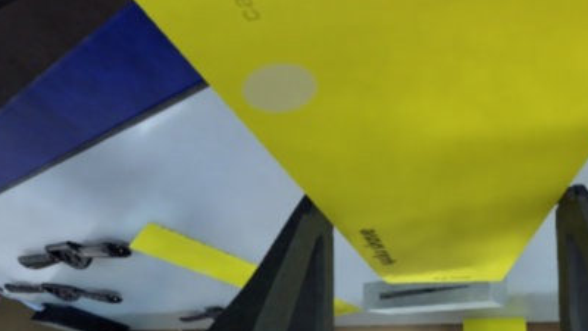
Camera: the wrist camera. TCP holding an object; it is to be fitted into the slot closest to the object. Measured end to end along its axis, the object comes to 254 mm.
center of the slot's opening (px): (421, 290)
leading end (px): (444, 281)
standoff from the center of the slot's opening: 24.2 mm
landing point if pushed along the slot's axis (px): (457, 286)
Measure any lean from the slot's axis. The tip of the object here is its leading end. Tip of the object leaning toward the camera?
No
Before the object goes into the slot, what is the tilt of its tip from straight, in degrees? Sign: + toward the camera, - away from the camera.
-22°
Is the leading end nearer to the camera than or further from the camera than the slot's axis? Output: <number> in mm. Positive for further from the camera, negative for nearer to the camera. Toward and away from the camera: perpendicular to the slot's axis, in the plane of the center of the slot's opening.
-28.0
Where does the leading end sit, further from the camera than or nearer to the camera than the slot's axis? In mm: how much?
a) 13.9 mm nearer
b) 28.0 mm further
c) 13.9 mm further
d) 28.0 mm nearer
d
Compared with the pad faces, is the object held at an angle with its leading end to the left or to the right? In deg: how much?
0°
